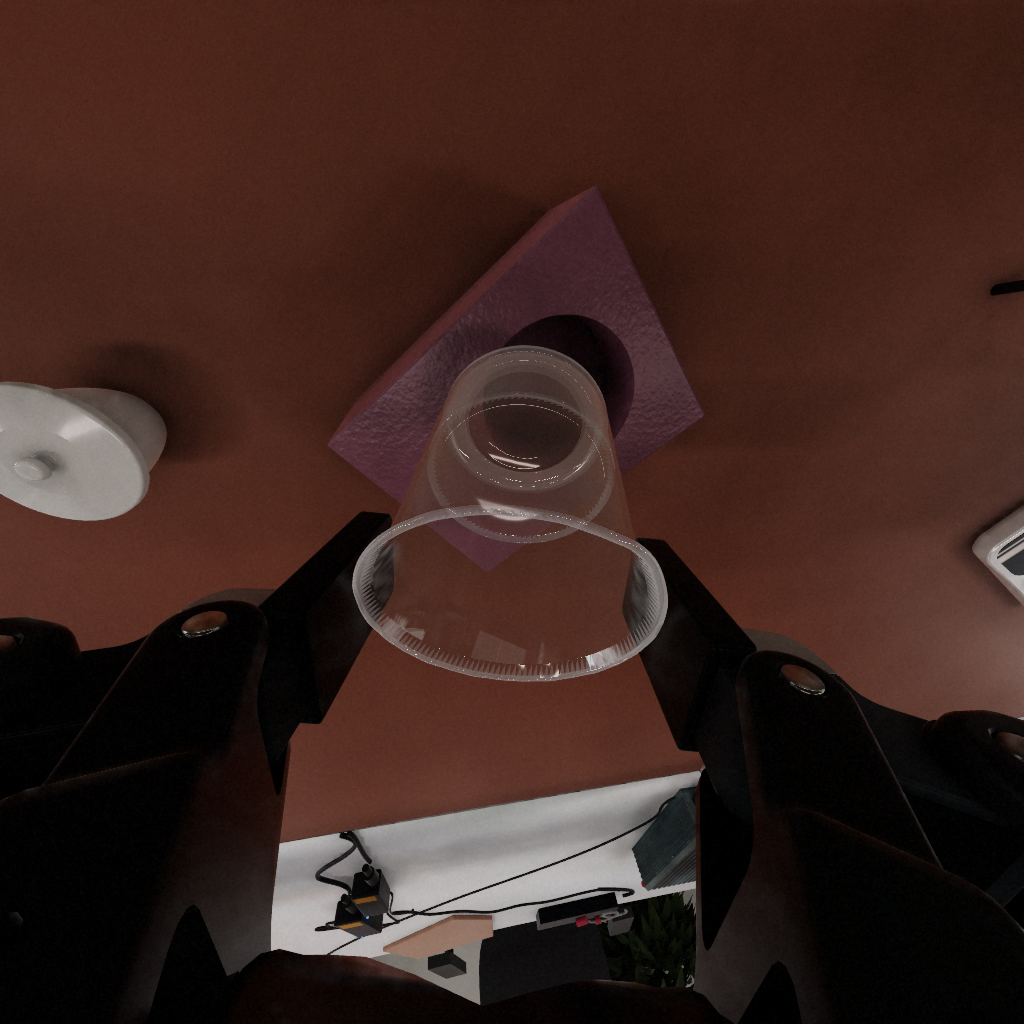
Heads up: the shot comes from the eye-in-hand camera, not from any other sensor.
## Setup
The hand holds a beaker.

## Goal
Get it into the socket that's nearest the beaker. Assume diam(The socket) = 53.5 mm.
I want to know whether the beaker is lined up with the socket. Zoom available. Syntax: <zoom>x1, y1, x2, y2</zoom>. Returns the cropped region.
<zoom>260, 170, 730, 640</zoom>
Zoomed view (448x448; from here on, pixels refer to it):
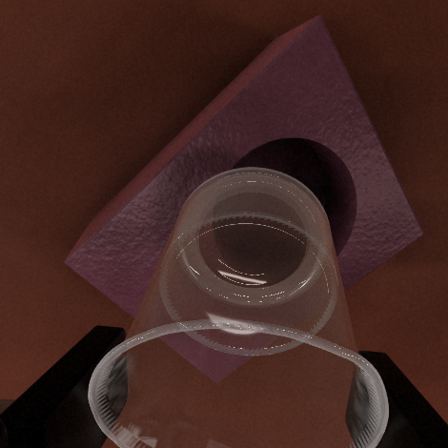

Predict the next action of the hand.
Tilt the beaker's rear end 12.8 degrees to the right and 10.4 degrees toward the top of the picture, pivoting on its leading end. Move the beaker 14 mm to the right and 5 mm toward the top of the picture. Then guide it straight in.
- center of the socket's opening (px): (286, 220)
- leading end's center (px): (252, 242)
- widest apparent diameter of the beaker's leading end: 151 px
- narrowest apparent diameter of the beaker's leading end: 133 px
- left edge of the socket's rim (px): (212, 224)
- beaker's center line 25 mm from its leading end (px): (248, 286)
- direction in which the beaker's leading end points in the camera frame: [0.07, -0.69, 0.72]
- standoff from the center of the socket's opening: 8 mm
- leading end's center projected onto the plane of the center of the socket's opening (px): (248, 234)
